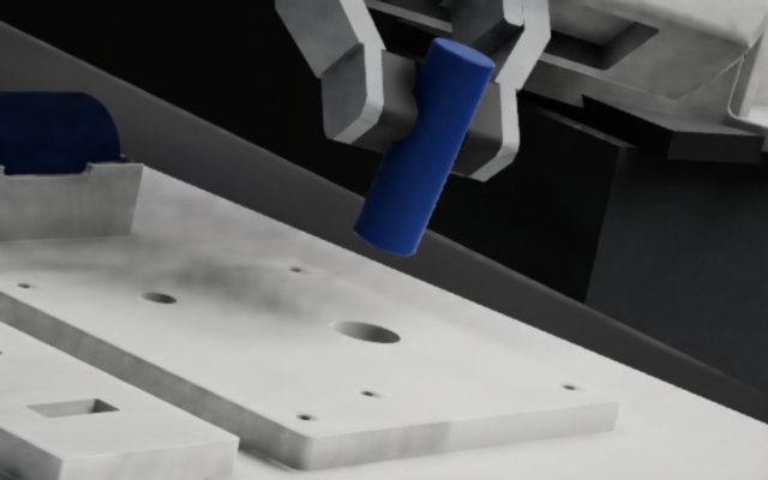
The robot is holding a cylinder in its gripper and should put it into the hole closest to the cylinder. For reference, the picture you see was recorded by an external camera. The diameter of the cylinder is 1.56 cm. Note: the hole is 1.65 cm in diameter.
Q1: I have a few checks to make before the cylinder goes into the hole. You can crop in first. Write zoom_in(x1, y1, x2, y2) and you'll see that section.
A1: zoom_in(170, 50, 600, 480)
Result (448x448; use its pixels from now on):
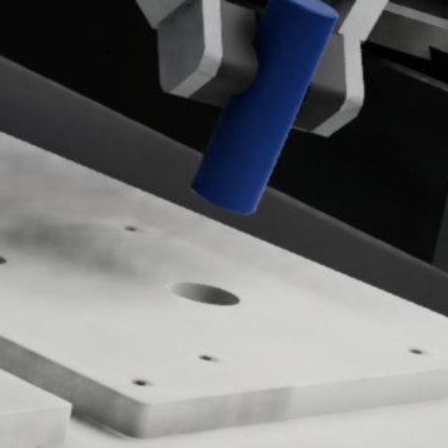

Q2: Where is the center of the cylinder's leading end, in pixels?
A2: (221, 199)

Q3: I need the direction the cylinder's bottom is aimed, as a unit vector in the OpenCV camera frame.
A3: [-0.38, 0.89, 0.24]

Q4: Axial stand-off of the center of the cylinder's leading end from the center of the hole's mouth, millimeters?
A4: 22 mm

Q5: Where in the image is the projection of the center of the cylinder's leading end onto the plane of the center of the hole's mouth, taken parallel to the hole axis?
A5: (202, 292)

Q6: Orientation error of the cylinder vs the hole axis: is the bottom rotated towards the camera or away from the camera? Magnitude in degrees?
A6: away, 2 deg

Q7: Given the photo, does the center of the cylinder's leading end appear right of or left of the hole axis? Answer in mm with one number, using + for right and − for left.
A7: 0

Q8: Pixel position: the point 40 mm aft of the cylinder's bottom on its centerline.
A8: (290, 37)

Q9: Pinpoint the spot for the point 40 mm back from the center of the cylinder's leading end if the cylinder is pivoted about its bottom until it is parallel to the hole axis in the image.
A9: (258, 26)

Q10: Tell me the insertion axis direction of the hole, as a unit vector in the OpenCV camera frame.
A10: [-0.20, 0.95, 0.22]

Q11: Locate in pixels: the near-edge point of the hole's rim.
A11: (201, 302)

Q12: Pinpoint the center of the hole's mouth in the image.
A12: (203, 293)

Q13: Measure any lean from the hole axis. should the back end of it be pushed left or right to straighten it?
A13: left

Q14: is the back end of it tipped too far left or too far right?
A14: right
